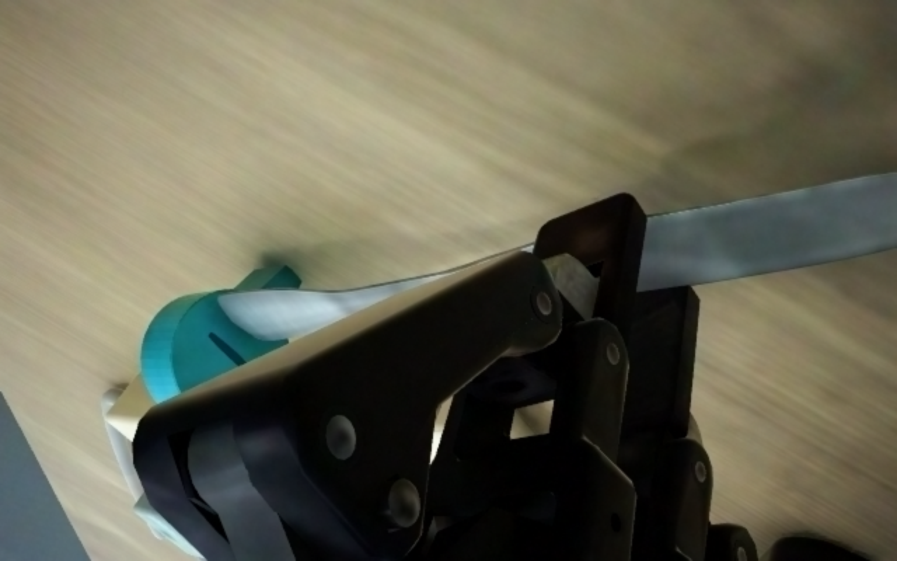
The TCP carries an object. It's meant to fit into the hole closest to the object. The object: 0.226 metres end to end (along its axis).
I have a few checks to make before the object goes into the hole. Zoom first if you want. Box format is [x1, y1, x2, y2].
[160, 200, 410, 450]
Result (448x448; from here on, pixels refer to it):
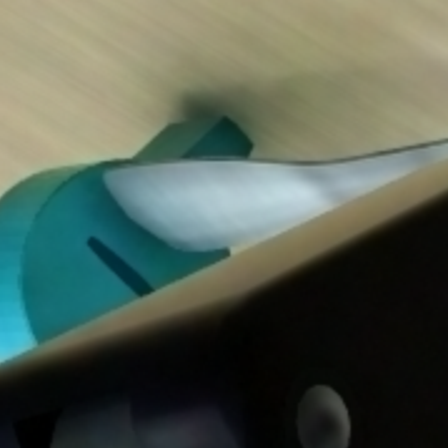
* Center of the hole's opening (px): [132, 279]
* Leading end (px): [130, 212]
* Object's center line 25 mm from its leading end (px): [208, 199]
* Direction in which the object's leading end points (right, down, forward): [-0.71, 0.12, 0.70]
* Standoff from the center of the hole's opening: 2.0 mm
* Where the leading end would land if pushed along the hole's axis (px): [125, 213]
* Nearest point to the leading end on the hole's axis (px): [138, 279]
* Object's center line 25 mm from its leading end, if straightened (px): [205, 206]
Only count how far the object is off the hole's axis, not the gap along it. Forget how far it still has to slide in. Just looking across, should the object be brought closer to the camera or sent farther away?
farther away
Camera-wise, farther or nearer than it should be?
Nearer
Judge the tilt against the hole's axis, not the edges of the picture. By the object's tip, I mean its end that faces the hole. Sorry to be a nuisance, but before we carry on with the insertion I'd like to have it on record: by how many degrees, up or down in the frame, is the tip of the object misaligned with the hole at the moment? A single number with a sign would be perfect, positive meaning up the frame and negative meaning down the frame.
-3°
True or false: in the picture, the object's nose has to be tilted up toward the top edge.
True
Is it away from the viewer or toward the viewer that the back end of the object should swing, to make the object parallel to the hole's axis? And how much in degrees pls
1° toward
